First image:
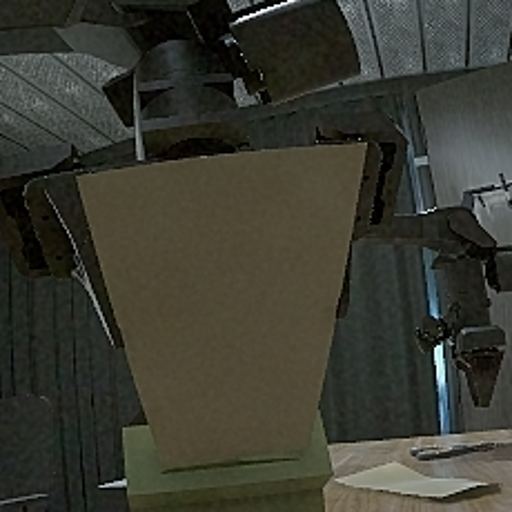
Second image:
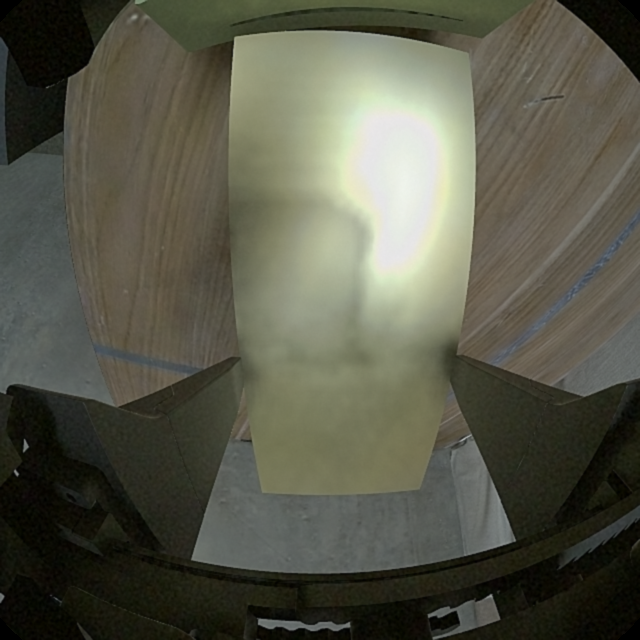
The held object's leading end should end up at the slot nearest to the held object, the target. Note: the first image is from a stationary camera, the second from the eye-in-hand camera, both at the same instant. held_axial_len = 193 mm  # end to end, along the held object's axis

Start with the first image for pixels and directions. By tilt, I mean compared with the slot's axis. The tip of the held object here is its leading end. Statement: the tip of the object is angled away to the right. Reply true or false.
true
